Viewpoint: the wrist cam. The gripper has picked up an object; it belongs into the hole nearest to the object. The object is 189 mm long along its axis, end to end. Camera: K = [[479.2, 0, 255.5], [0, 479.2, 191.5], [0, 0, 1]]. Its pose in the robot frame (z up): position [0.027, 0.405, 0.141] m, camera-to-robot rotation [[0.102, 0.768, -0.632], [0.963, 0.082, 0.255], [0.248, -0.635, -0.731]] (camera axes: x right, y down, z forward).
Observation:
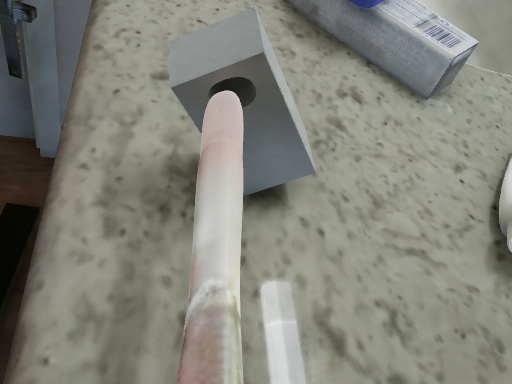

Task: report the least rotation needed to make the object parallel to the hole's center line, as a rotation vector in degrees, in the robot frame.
[0, 3, 6]
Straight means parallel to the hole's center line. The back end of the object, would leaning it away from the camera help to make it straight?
Yes
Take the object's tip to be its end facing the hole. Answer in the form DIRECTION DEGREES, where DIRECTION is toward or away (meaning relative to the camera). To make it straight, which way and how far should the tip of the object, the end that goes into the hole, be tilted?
toward 4.7
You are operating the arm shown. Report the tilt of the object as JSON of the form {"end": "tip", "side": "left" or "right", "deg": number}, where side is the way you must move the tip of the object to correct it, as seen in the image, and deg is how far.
{"end": "tip", "side": "left", "deg": 5.3}
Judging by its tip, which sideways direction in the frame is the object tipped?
Right
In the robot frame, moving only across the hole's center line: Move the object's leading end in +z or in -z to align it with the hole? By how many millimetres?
0.7 mm +z
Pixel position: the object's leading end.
(224, 96)
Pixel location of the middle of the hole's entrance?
(232, 94)
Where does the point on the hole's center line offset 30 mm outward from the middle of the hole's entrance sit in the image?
(240, 165)
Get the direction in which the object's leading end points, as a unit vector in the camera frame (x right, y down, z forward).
[-0.01, -0.72, 0.69]
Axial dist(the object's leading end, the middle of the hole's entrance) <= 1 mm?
yes
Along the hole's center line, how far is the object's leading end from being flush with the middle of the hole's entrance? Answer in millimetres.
0.7 mm
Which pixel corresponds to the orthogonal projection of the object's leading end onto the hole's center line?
(232, 96)
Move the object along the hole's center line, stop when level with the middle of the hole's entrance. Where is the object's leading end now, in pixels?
(224, 95)
